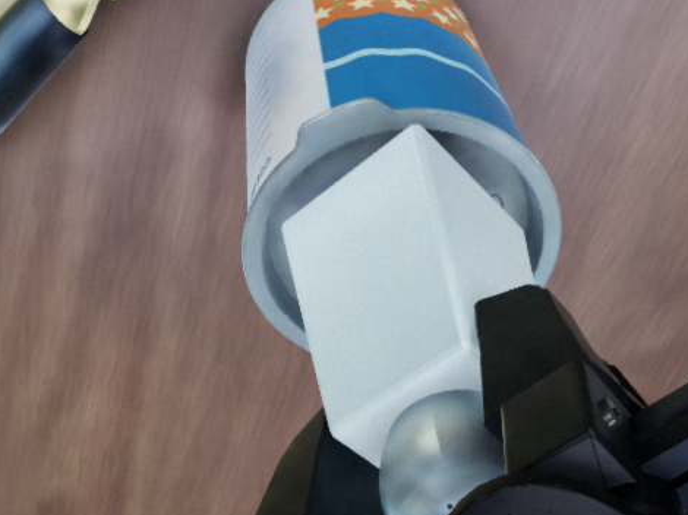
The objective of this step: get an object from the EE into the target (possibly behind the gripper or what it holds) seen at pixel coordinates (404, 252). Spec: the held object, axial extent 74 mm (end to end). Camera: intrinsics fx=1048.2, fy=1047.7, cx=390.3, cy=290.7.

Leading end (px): [404, 226]
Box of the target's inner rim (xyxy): [263, 130, 542, 355]
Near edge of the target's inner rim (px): [378, 133]
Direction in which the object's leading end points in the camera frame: [-0.12, -0.65, 0.75]
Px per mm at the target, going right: 4.8
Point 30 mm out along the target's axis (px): [424, 350]
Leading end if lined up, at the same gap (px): [405, 259]
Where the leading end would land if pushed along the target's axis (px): [402, 219]

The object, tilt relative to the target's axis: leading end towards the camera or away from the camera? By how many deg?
Towards, 2 degrees

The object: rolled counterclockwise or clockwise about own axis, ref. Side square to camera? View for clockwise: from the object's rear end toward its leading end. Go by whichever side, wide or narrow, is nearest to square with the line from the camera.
Counterclockwise

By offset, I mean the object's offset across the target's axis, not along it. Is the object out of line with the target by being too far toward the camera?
Yes

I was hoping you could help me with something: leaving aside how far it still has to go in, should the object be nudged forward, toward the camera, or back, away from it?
back
